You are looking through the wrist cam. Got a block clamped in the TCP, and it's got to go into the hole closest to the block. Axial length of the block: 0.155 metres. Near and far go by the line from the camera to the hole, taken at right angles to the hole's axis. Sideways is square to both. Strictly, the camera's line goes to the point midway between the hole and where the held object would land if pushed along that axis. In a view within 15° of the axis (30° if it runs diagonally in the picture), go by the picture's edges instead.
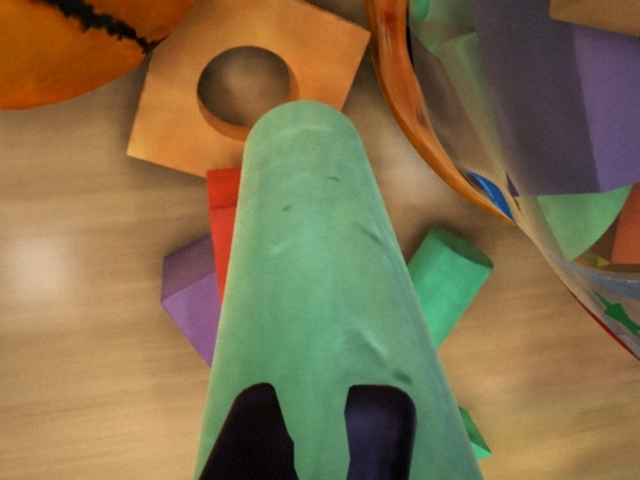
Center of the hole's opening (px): (248, 96)
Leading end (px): (303, 158)
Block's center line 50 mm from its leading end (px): (312, 235)
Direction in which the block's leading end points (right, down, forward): [-0.07, -0.49, 0.87]
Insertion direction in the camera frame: [-0.21, -0.47, 0.86]
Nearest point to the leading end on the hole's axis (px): (267, 144)
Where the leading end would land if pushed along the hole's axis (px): (277, 108)
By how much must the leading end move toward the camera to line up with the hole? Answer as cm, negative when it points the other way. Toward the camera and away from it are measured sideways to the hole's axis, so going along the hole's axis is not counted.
0.9
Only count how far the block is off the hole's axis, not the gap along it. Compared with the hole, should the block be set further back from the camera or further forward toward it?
Further forward
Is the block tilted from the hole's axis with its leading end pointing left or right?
Right
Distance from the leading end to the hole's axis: 1.2 cm
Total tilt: 8.2°
